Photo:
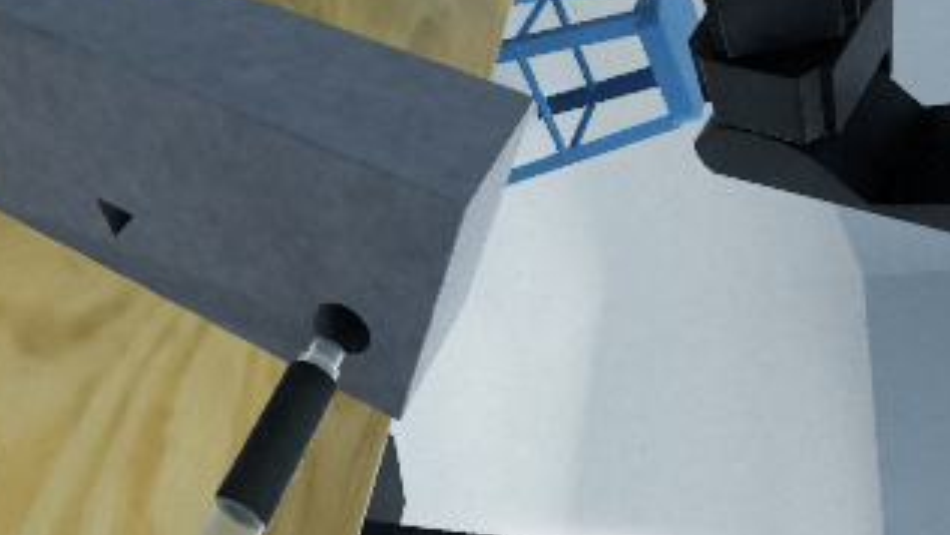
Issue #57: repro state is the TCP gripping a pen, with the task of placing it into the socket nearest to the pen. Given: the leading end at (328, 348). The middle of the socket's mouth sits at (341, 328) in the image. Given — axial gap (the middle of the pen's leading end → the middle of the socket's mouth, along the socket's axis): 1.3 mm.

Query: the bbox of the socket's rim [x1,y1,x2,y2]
[312, 302, 370, 354]

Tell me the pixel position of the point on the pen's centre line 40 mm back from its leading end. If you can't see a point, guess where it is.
(231, 529)

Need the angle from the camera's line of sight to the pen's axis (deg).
61.6°

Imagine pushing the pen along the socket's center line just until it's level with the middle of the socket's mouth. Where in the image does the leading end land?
(331, 344)

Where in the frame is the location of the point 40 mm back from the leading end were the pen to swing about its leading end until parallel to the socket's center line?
(221, 503)

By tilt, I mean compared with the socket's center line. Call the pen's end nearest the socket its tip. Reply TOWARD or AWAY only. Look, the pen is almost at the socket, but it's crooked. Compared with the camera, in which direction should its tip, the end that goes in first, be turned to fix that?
AWAY

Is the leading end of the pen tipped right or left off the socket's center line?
Left

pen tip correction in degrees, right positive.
5.6

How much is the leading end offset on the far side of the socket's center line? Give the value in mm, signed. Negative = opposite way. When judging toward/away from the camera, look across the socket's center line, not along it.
+5.6

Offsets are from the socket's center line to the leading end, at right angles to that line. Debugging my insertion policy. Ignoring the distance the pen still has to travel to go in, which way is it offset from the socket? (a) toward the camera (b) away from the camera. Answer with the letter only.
b

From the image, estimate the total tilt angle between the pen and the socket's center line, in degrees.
11.3°
